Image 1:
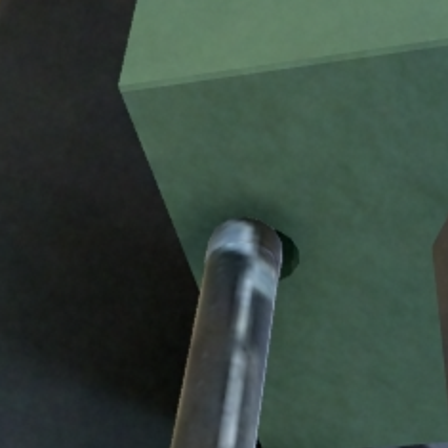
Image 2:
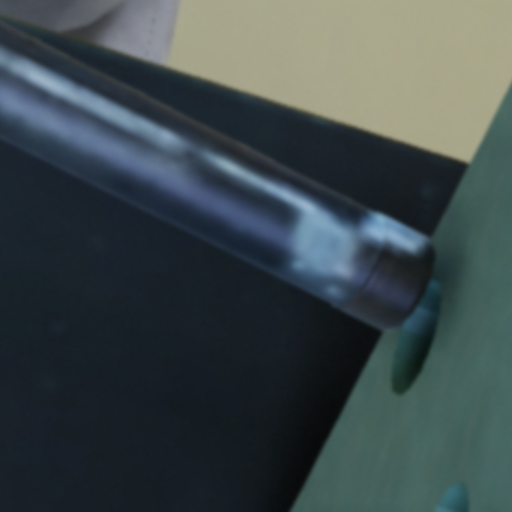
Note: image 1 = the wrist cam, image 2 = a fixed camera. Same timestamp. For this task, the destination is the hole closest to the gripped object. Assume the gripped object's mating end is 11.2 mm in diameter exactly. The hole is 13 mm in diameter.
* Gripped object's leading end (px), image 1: (246, 245)
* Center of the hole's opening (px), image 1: (257, 255)
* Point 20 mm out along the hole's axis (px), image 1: (245, 354)
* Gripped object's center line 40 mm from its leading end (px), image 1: (217, 421)
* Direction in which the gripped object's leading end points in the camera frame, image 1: [0.12, -0.60, 0.79]
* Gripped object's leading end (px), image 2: (408, 285)
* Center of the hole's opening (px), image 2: (416, 337)
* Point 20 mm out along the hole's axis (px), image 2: (242, 279)
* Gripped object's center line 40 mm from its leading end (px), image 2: (85, 122)
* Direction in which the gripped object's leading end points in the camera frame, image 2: [0.82, 0.44, 0.37]
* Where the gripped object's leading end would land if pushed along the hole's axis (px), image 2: (438, 295)
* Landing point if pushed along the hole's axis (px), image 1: (248, 229)
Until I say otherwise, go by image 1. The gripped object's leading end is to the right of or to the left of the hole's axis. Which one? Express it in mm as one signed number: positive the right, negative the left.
-2
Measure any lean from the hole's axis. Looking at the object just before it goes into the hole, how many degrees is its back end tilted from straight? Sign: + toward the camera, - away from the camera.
+10.3°
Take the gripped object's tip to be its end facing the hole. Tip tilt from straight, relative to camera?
10.3° away from the camera.
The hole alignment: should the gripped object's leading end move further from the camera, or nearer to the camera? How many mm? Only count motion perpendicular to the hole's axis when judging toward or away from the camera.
Further, 5 mm
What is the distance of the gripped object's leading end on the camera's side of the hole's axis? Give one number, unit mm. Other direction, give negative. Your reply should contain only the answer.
5
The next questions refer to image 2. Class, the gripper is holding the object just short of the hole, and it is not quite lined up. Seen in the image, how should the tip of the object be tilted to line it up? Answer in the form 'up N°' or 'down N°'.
up 7.4°
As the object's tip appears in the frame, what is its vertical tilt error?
Tip tilted down
